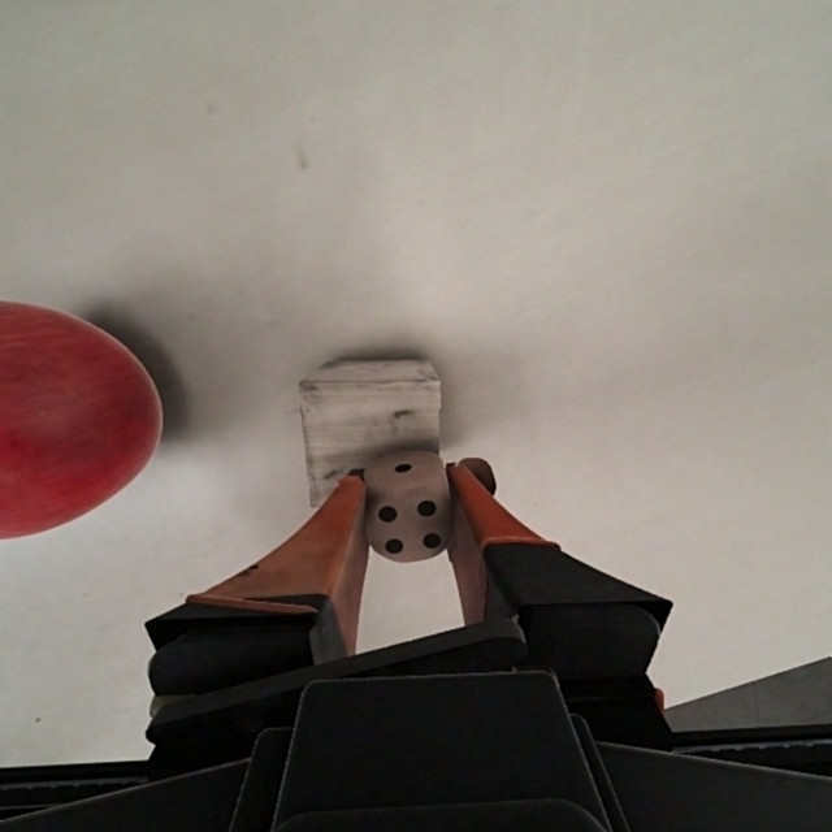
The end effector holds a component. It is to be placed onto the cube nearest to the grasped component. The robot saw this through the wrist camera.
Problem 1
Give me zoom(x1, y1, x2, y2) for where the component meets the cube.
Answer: zoom(220, 260, 590, 630)
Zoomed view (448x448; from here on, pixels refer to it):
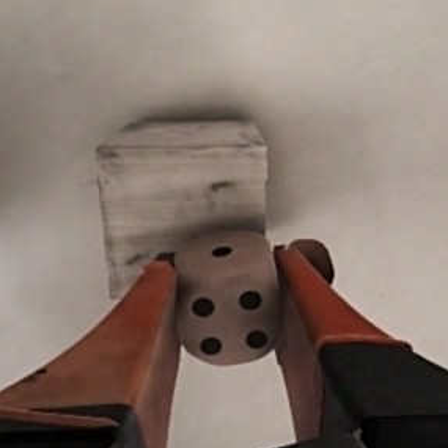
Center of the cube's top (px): (184, 226)
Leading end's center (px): (228, 269)
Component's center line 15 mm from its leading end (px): (229, 297)
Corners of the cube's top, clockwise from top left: (92, 147), (267, 144), (265, 296), (109, 301)
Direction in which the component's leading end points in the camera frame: [-0.04, -0.33, 0.94]
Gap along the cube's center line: 0.8 mm
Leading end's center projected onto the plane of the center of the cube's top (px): (228, 268)

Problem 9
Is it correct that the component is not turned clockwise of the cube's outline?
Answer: Yes

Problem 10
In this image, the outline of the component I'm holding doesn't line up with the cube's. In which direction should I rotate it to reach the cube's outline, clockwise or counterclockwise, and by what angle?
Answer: Clockwise, 7.9°.

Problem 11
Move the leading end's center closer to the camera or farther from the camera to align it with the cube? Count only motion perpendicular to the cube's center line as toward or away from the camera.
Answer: Closer

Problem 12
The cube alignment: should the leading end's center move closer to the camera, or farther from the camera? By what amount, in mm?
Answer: 13.1 mm closer

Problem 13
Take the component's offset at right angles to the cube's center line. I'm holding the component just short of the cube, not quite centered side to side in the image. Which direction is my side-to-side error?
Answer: Rightward.

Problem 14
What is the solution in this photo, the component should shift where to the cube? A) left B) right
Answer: A
